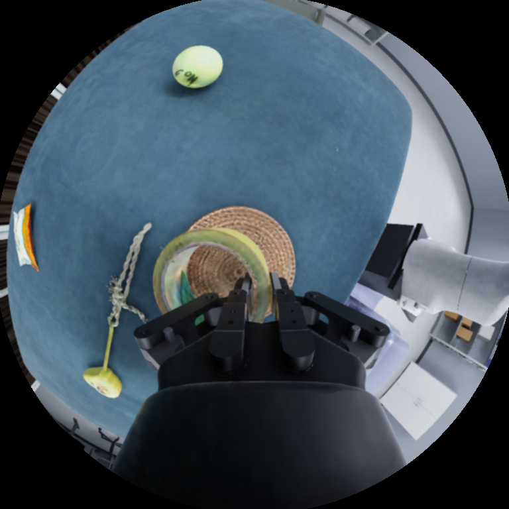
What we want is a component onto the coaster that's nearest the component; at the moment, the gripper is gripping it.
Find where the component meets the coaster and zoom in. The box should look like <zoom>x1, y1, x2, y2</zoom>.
<zoom>120, 160, 370, 410</zoom>
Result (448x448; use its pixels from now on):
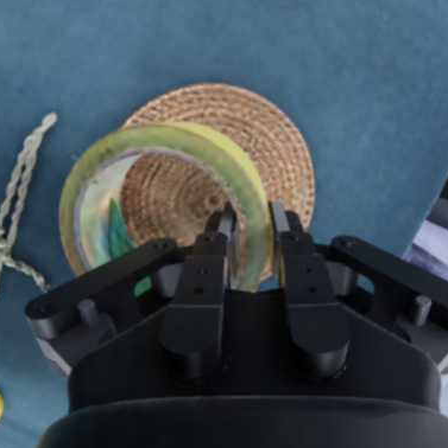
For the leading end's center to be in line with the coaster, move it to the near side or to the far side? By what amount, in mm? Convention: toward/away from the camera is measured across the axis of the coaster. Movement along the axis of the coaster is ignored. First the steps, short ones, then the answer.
Leading end at [179, 208], coaster at [208, 199]
Gap along the axis ≈ 29.6 mm
Pushed straight on, it lands at [179, 196]
Its miss has a component of 8.4 px to the near side
Scale that way ≈ 1.43 px/mm
Offset = 8.4 / 1.43 = 5.9 mm
So: Far side, 5.9 mm
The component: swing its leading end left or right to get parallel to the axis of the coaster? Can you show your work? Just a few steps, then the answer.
Leading end at [179, 208]
30 mm back along its center line: [166, 226]
If it were straight, that would be at [179, 226]
The difference has a component of 13.3 px left
At about 2.01 px/mm, that's 13.3 / 2.01 = 6.6 mm
Its tail end leans asin(6.6 / 30) = 13° that way, so its leading end points right
So: Left
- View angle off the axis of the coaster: 16°
